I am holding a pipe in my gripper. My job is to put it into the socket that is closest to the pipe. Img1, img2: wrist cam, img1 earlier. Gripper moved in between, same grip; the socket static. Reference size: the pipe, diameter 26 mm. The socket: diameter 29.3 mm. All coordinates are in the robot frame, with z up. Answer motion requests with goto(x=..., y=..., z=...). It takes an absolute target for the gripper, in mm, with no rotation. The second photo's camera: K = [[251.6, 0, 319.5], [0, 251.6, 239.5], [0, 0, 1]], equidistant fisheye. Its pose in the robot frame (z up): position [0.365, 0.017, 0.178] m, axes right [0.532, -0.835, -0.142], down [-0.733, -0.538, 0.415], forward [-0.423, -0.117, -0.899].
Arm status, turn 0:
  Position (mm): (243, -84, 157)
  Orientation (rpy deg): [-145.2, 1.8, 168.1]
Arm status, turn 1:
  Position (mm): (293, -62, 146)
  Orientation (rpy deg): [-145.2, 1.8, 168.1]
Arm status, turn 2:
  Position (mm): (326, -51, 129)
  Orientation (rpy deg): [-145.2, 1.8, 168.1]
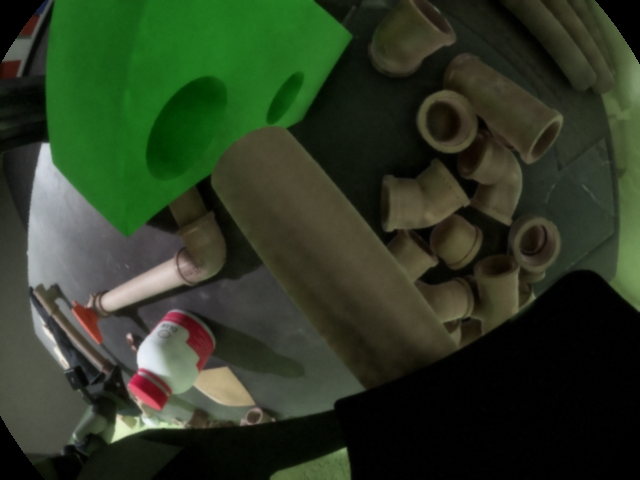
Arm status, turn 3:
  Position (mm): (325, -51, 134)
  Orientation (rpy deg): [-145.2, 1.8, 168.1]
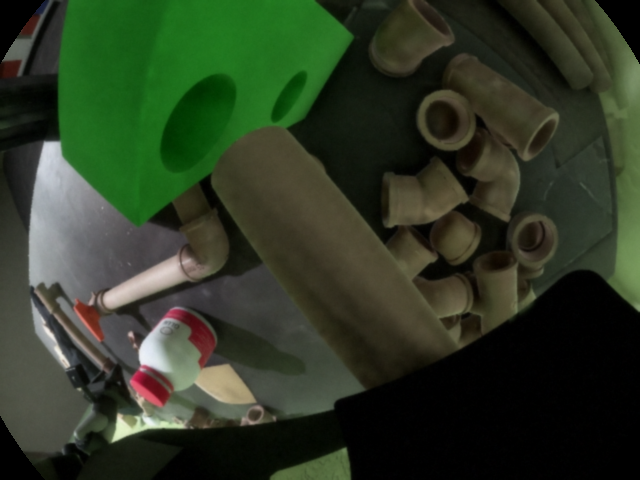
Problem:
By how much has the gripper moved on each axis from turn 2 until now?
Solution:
(-1, 0, 5)

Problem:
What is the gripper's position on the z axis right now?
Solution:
134 mm

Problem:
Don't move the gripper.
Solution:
goto(x=325, y=-51, z=134)

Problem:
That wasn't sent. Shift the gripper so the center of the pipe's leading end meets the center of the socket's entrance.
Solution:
goto(x=329, y=-35, z=141)

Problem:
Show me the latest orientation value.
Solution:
[-145.2, 1.8, 168.1]
